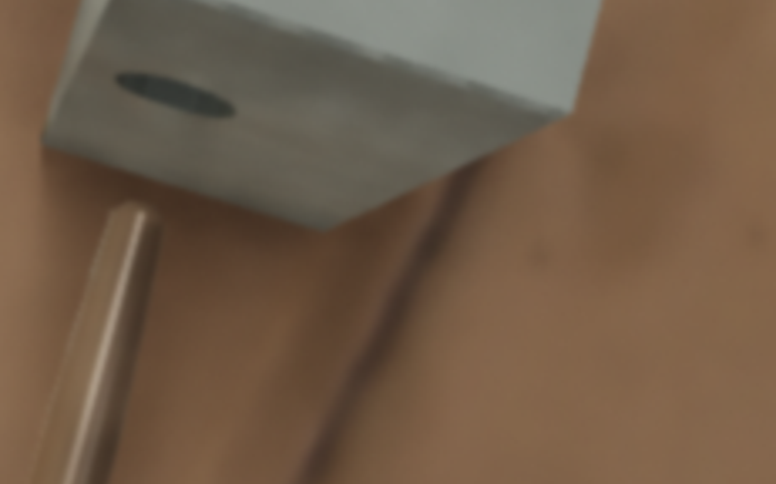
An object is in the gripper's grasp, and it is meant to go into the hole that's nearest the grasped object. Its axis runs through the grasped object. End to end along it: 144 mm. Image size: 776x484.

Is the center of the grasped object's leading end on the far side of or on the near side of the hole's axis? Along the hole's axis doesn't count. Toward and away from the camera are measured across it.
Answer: Near side
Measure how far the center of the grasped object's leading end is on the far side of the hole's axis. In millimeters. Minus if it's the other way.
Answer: -4.4
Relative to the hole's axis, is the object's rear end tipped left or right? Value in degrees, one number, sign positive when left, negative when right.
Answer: -1
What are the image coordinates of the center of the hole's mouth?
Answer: [177, 95]
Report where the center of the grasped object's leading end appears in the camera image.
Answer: [142, 205]
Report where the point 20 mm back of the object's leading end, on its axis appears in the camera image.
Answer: [90, 402]
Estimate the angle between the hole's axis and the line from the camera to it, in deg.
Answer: 78 degrees
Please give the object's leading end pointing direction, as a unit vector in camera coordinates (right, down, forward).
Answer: [0.25, -0.96, 0.09]
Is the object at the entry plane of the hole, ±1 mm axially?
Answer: No
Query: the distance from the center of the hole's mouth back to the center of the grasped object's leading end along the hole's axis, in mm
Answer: 12.4 mm
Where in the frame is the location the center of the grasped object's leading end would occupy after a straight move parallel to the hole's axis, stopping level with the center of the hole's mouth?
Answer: [176, 85]
